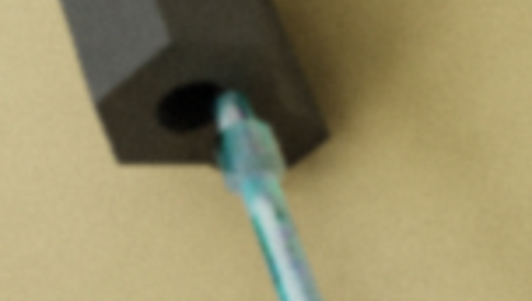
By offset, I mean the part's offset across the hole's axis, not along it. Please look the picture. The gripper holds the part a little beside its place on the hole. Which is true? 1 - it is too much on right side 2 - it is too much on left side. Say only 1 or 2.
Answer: 1
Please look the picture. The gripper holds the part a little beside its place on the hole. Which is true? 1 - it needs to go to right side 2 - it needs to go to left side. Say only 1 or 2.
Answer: 2
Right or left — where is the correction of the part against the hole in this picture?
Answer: Left
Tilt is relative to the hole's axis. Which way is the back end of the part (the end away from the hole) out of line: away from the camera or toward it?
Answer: Toward it
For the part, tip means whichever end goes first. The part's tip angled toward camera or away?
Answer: away
